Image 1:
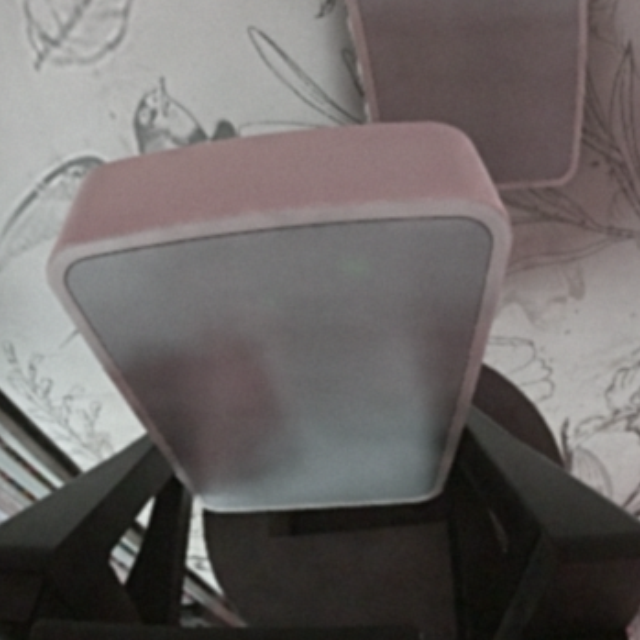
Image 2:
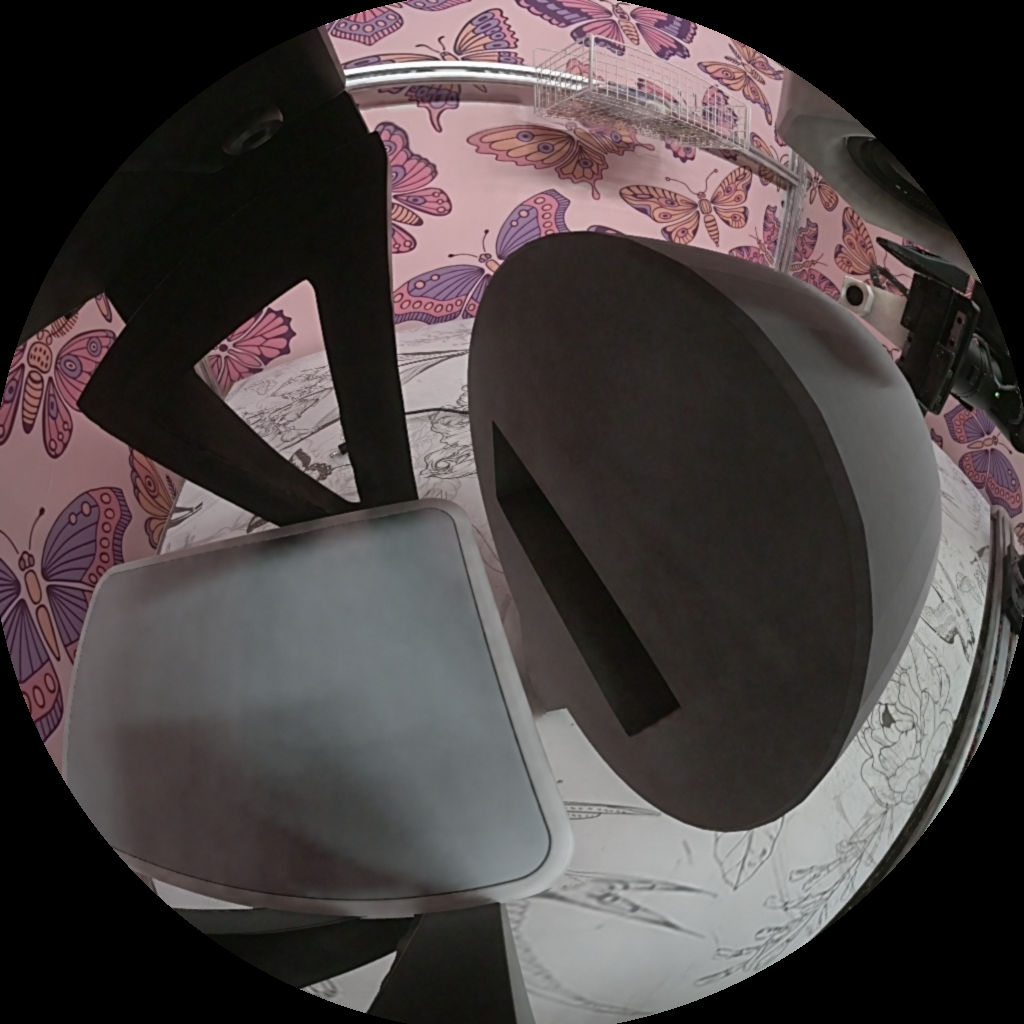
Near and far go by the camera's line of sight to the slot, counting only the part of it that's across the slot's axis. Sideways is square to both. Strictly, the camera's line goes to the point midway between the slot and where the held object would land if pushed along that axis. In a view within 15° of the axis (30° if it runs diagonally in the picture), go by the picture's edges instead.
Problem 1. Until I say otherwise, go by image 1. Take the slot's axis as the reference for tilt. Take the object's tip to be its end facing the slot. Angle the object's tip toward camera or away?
toward
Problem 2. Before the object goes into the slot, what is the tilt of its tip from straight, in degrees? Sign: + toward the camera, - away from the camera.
-4°
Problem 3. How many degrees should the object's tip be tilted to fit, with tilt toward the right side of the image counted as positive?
5°
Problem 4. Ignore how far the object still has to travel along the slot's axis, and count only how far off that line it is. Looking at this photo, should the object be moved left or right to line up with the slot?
It should be moved right.
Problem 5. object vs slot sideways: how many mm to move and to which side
16.8 mm, right
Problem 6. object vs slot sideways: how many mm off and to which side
16.8 mm, left
